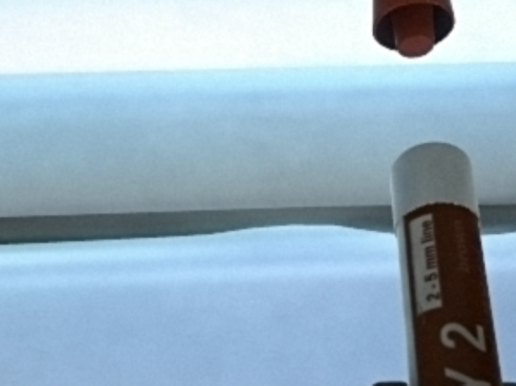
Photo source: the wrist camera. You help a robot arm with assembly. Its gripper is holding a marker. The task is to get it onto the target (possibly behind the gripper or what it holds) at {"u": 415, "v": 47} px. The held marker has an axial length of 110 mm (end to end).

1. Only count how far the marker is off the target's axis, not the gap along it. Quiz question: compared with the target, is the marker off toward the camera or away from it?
Away from it
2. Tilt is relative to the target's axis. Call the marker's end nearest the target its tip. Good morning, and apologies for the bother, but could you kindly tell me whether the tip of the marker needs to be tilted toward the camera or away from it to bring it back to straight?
Toward
